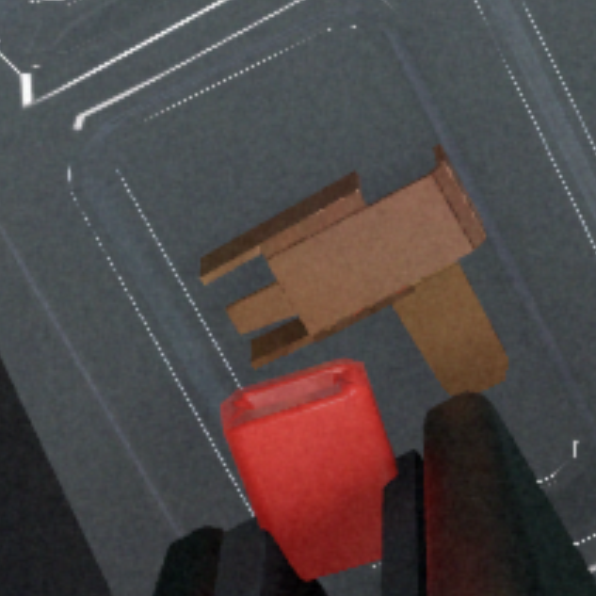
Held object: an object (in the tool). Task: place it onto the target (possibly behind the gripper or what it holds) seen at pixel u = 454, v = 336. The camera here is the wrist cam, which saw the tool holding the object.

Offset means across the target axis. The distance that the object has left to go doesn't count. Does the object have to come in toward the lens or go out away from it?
in
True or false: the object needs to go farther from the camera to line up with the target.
False
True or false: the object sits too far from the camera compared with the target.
True
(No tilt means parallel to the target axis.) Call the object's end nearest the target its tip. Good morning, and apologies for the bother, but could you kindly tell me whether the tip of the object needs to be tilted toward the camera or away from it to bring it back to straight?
Away
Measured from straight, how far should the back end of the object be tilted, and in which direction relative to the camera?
11°, toward the camera
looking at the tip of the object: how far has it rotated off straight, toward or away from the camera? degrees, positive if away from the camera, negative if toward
-11°
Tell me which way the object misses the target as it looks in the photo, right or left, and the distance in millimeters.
Left, 8.7 millimeters
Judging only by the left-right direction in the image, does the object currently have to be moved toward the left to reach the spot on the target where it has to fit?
No
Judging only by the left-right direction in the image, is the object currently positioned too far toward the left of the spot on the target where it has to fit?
Yes
